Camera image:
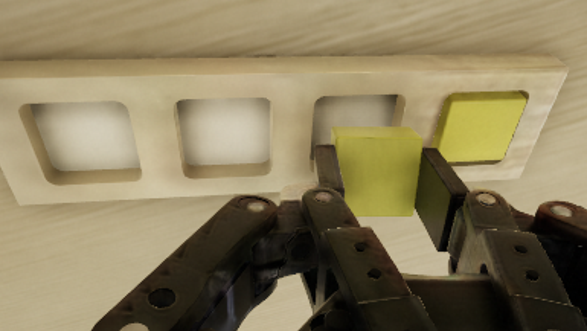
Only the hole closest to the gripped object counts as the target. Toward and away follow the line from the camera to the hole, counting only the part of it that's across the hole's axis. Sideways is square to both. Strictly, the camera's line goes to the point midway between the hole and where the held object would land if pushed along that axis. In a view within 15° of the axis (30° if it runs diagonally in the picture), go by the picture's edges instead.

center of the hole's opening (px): x=355, y=136
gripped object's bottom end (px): x=368, y=164
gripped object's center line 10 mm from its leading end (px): x=373, y=172
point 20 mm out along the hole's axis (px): x=368, y=166
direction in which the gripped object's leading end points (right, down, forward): [-0.05, -0.37, 0.93]
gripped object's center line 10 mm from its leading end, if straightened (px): x=374, y=180
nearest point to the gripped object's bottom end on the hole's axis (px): x=361, y=149
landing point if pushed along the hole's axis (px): x=362, y=151
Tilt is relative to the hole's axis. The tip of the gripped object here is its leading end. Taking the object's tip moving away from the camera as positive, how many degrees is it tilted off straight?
19°
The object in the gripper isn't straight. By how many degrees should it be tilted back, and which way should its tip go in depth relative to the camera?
19°, tip toward the camera
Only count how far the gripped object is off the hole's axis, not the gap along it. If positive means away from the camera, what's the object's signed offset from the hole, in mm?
+8.4 mm
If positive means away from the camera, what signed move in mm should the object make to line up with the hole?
-8.4 mm
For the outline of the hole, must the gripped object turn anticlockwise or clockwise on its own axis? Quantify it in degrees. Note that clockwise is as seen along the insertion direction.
0 degrees
